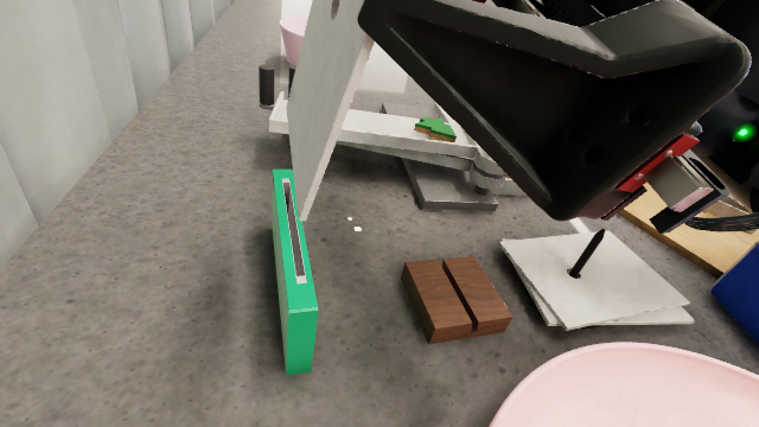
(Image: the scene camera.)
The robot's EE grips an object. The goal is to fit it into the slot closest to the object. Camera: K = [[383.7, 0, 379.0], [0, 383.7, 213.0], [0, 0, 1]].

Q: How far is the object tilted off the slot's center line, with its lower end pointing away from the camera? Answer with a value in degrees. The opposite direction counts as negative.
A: 12

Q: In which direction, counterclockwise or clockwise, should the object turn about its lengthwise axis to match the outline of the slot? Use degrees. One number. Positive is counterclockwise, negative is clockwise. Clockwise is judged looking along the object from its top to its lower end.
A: 0

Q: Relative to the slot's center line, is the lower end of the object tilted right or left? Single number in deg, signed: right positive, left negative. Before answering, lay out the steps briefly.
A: Lower end at [294, 157]
50 mm back along its center line: [324, 56]
If it were straight, that would be at [299, 40]
The difference has a component of 25.2 px right
At about 2.81 px/mm, that's 25.2 / 2.81 = 9.0 mm
Its top leans asin(9.0 / 50) = 10° that way, so its lower end points left
=> -10

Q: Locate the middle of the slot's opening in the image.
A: [292, 222]

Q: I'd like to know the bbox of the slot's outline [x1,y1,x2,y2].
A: [282, 182, 305, 276]

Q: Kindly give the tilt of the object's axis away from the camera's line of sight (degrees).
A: 49°

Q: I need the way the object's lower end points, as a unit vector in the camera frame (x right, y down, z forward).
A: [-0.37, 0.63, 0.69]

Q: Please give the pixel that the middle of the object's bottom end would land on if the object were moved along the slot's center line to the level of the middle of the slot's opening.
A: [292, 222]
